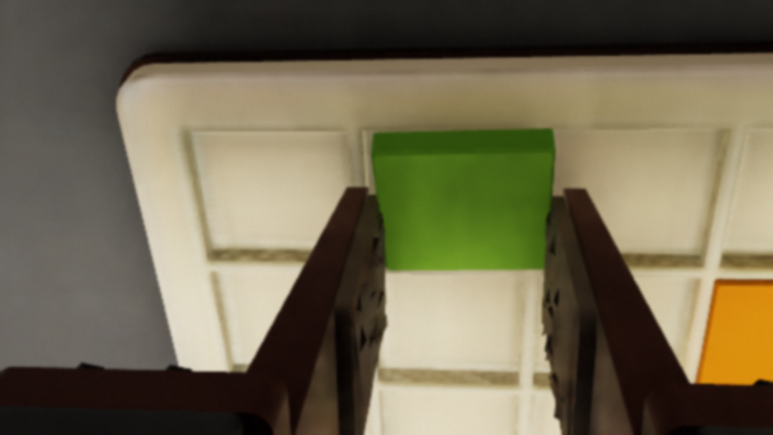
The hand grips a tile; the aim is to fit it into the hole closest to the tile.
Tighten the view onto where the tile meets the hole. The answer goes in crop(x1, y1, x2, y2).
crop(300, 30, 650, 380)
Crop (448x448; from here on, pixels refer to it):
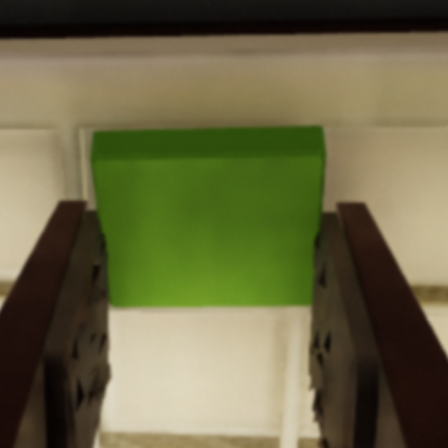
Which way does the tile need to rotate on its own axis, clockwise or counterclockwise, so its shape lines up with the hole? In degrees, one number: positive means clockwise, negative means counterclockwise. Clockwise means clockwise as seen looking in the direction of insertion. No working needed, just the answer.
2
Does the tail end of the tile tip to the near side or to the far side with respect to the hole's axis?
far side
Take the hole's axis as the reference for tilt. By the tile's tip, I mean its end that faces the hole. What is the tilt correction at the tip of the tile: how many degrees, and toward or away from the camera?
12° away from the camera
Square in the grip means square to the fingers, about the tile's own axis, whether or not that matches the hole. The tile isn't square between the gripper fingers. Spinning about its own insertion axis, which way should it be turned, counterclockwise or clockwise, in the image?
clockwise
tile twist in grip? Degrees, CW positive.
-2°
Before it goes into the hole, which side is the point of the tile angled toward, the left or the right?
It's angled toward the left.
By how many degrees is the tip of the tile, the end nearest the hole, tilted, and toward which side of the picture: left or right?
2° to the left
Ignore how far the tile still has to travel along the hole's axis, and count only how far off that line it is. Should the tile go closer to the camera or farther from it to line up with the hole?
Farther
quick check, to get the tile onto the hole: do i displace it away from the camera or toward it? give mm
away from the camera, 4.7 mm
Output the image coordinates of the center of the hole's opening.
(188, 217)
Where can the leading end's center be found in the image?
(209, 210)
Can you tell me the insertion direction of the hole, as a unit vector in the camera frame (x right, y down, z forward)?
[0.10, -0.57, 0.82]
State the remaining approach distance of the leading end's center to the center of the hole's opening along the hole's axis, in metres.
0.0051 m
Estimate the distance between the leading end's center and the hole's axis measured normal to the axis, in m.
0.0053 m
